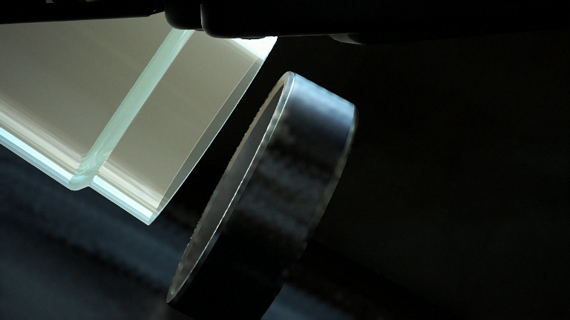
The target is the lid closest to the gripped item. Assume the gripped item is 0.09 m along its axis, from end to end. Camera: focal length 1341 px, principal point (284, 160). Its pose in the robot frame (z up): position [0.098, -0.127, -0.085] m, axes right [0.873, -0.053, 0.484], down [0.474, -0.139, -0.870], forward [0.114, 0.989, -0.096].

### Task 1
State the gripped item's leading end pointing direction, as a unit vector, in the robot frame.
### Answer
[0.99, -0.01, -0.11]

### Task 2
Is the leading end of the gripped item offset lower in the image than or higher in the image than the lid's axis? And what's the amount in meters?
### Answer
0.0072 m higher

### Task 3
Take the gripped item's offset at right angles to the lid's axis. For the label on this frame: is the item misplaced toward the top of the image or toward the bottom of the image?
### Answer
Top

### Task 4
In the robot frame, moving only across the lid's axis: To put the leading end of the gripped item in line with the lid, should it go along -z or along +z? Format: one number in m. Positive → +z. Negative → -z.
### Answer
-0.0071

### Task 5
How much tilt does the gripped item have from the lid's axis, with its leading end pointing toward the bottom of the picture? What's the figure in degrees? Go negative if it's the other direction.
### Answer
6.4

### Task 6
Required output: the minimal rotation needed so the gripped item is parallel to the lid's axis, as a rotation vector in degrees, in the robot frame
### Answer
[0, -6, 1]

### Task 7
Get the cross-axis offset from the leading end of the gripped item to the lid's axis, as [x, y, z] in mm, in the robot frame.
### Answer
[0.0, -1.5, -7.1]
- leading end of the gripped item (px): (212, 130)
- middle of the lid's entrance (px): (227, 186)
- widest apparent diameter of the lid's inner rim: 242 px
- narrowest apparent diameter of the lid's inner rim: 21 px
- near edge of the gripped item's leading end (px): (220, 132)
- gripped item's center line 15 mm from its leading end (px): (138, 79)
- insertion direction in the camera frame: [0.88, 0.47, 0.11]
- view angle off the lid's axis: 85.1 degrees
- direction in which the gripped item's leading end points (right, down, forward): [0.82, 0.56, 0.11]
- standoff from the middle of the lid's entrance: 0.0066 m
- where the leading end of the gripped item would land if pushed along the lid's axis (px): (247, 148)
